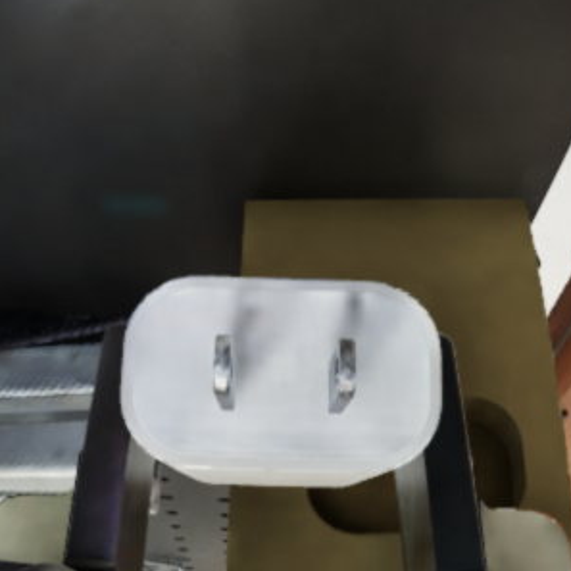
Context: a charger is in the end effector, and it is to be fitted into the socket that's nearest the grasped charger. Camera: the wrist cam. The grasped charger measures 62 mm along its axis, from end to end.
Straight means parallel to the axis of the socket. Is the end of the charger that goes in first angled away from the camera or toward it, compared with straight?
away
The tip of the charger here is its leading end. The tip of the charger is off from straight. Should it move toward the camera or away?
toward
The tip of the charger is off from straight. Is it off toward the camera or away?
away
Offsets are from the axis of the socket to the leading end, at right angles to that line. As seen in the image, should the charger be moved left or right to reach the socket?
Right
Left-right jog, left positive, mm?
-26.4 mm
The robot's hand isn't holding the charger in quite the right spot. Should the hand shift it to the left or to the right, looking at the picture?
It should shift it to the right.
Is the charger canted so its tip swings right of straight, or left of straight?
Left
